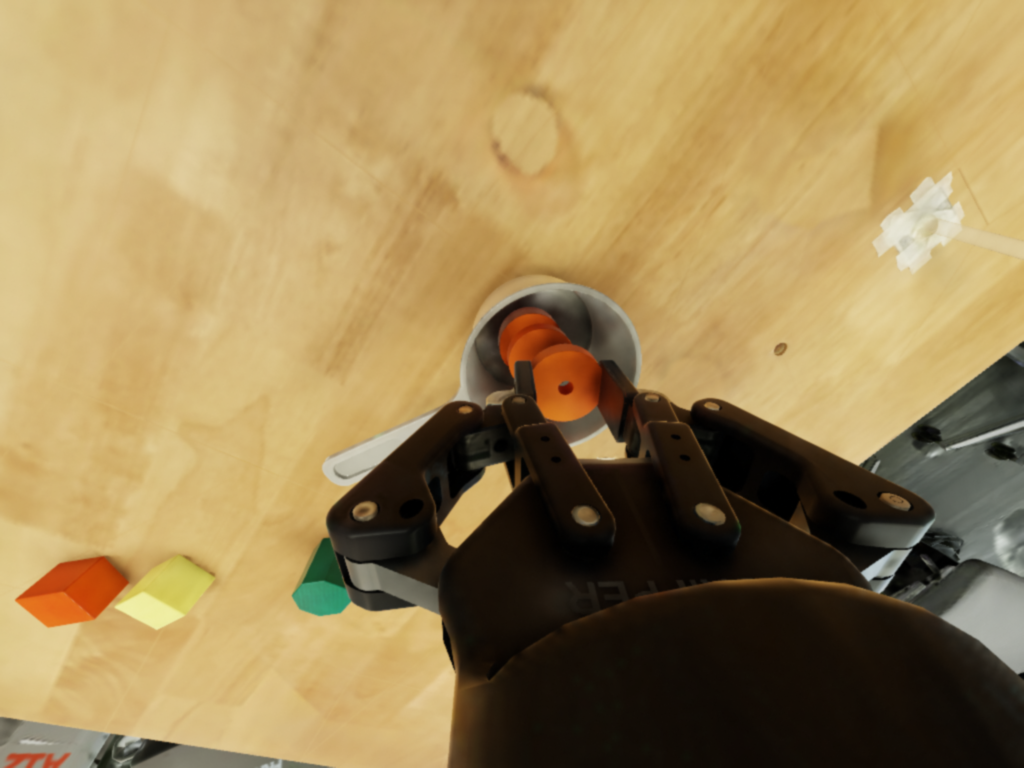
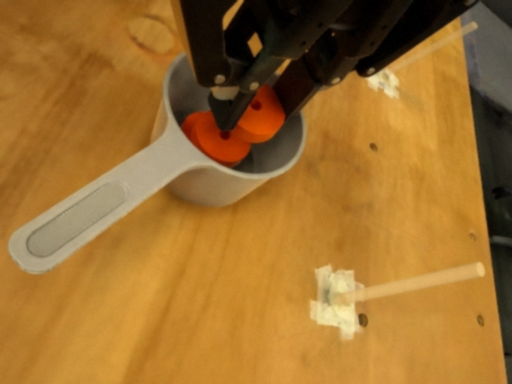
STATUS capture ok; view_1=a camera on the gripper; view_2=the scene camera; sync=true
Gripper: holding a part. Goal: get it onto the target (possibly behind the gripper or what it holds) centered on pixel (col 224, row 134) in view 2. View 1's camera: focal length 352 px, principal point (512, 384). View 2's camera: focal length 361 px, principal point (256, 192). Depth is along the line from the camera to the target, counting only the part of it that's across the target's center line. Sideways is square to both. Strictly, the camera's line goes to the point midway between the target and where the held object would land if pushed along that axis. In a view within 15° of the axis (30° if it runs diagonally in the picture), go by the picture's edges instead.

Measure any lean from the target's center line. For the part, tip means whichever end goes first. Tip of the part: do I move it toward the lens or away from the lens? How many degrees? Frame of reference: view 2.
Toward the lens, 3°
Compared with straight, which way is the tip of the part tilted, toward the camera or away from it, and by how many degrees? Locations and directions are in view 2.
Away from the camera, 3°
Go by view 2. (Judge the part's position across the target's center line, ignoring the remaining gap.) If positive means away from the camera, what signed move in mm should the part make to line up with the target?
-4.4 mm
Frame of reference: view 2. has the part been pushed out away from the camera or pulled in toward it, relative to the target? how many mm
pushed out away from the camera, 4.4 mm
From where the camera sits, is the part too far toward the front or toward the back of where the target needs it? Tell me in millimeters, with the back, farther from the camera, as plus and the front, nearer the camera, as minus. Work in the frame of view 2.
+4.4 mm
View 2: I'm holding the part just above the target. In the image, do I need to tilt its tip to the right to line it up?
No
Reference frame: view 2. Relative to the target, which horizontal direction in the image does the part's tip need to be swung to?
Left
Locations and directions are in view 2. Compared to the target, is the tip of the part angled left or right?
Right.
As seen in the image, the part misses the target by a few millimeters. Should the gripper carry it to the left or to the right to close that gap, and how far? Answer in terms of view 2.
To the left, 4.4 mm
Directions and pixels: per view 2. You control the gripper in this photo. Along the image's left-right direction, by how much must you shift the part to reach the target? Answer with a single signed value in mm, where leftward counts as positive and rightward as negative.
+4.4 mm
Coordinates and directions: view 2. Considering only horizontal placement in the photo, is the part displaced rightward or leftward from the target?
It's displaced rightward.
